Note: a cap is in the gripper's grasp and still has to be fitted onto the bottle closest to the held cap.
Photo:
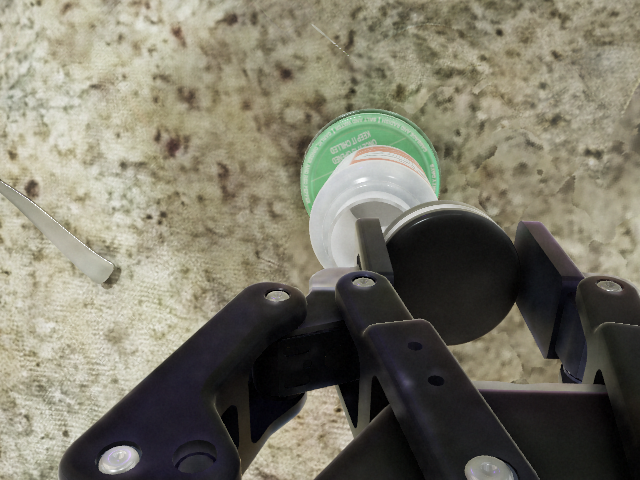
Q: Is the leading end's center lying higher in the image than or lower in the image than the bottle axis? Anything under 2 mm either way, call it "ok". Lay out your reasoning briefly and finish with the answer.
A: Leading end at (440, 265), bottle at (374, 244)
Gap along the axis ≈ 20.7 mm
Pushed straight on, it lands at (434, 247)
Its miss has a component of 1.7 px toward the bottom of the picture
Scale that way ≈ 2.91 px/mm
Offset = 1.7 / 2.91 = 0.6 mm
Answer: ok
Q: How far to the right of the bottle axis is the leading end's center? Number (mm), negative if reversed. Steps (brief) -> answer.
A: Leading end at (440, 265), bottle at (374, 244)
Gap along the axis ≈ 20.7 mm
Pushed straight on, it lands at (434, 247)
Its miss has a component of 60.2 px to the right
Scale that way ≈ 3.03 px/mm
Offset = 60.2 / 3.03 = 19.9 mm
Answer: 19.9
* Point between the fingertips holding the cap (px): (443, 248)
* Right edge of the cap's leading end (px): (507, 265)
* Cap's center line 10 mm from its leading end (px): (446, 276)
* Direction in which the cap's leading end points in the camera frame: [0.03, -0.29, 0.96]
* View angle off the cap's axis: 22°
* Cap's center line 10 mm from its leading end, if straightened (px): (443, 274)
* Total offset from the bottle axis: 19.9 mm
